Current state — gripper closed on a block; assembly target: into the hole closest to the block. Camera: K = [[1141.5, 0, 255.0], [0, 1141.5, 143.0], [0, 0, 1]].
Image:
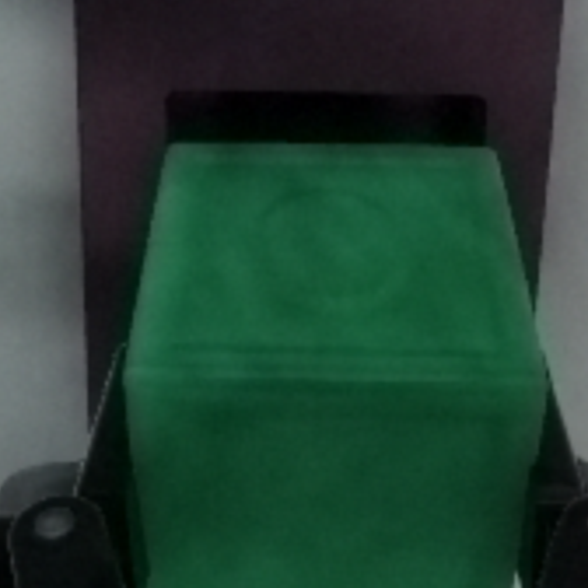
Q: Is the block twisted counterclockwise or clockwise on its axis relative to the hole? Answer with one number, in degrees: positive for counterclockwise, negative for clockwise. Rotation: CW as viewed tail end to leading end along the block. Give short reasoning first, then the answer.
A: Across its leading end, its midline runs from x=175, y=264 to x=480, y=271
Matched to the hole, that would run from x=175, y=263 to x=480, y=273
So it's rolled about 1° counterclockwise
Final answer: 1

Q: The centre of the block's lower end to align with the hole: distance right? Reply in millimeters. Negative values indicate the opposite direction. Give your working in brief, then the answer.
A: Leading end at x=326, y=268, hole at x=321, y=244
Gap along the axis ≈ 10.2 mm
Pushed straight in, it lands at x=325, y=246
Its miss has a component of 3.8 px right
Scale that way ≈ 5.44 px/mm
Offset = 3.8 / 5.44 = 0.7 mm
Final answer: -0.7

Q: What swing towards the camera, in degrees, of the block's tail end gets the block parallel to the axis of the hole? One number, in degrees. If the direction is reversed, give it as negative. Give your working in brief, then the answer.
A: If it were straight, the block would be seen about 23° from end-on
It's seen about 40° from end-on
Its tail end leans 40 - 23 = 17° away from the camera, so its leading end points towards the camera
Final answer: 17

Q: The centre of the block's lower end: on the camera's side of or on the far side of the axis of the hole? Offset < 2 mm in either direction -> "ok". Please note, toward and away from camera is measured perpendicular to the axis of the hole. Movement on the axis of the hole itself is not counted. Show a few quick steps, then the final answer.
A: Leading end at x=326, y=268, hole at x=321, y=244
Gap along the axis ≈ 10.2 mm
Pushed straight in, it lands at x=325, y=246
Its miss has a component of 2.5 px away from the camera
Scale that way ≈ 5.06 px/mm
Offset = 2.5 / 5.06 = 0.5 mm
Final answer: ok
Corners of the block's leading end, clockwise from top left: x=166, y=136, x=496, y=142, x=466, y=383, x=182, y=375
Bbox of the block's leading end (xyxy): [166, 136, 496, 383]
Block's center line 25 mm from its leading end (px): x=326, y=370
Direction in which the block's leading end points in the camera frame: [0.05, -0.55, 0.83]
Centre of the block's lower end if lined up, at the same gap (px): x=322, y=265
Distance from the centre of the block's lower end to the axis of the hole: 0.9 mm
